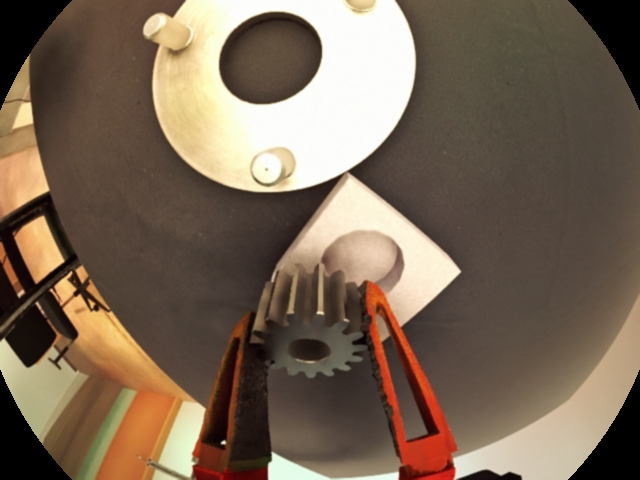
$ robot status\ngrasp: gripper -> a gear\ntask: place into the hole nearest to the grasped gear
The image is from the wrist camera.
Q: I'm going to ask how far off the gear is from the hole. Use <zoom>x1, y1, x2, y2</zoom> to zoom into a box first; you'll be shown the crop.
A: <zoom>150, 120, 480, 450</zoom>
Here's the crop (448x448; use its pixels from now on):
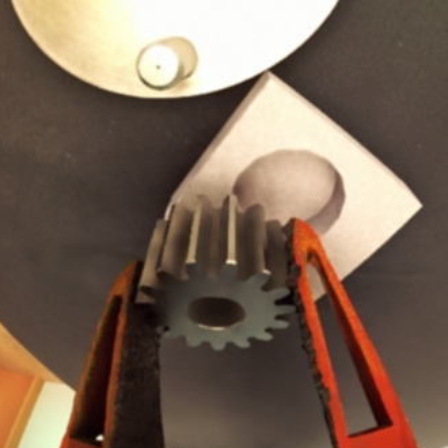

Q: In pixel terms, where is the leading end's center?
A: (219, 247)

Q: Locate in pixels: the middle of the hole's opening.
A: (288, 202)

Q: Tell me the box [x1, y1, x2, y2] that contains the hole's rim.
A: [230, 149, 345, 247]

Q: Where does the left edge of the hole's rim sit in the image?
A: (229, 205)

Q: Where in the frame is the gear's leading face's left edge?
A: (154, 248)

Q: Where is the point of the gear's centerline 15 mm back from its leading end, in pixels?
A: (216, 283)

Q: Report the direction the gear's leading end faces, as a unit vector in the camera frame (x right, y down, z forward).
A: [0.01, -0.49, 0.87]

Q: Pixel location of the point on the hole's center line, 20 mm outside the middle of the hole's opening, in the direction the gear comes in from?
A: (295, 236)

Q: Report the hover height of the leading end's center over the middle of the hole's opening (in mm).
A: 22.0

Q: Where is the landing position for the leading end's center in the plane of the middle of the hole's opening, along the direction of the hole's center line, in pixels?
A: (223, 209)

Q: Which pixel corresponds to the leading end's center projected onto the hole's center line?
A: (296, 240)

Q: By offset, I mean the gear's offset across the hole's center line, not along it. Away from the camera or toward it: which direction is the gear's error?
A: Away from the camera.

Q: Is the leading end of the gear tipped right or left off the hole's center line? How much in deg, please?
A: 2° left

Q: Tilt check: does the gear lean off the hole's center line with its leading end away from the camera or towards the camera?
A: Towards

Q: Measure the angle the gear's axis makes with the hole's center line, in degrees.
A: 5
